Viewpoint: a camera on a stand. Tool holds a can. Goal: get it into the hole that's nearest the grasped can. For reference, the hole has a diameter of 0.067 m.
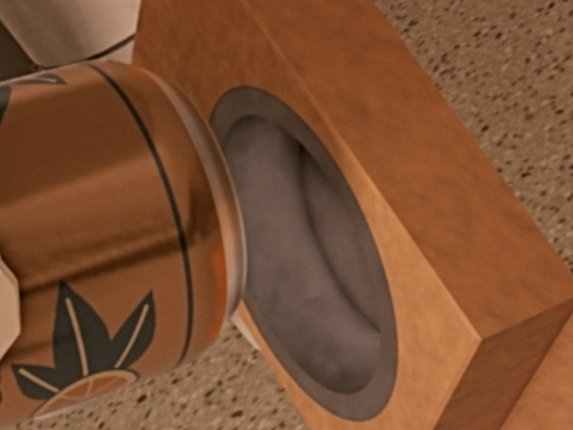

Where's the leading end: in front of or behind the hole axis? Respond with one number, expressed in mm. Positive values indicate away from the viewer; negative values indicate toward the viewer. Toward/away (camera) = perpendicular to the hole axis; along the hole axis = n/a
-22
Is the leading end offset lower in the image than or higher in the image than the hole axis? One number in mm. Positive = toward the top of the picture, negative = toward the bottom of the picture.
20
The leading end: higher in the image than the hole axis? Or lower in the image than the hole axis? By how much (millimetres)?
20 mm higher
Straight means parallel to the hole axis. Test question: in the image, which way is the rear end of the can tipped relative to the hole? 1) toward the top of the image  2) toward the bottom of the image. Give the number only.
1
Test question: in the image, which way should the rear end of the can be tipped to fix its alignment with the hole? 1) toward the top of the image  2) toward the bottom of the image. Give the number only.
2
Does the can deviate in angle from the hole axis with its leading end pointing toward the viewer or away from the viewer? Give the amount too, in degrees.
1° away
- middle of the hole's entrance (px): [295, 256]
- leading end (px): [187, 199]
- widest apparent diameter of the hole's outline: 298 px
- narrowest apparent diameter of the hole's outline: 121 px
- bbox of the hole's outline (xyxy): [219, 115, 379, 394]
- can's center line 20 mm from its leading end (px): [99, 225]
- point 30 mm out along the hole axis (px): [179, 304]
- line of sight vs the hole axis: 66°
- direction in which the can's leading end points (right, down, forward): [0.87, -0.28, 0.41]
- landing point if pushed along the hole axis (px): [300, 154]
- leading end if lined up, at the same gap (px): [188, 301]
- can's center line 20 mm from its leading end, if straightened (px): [101, 232]
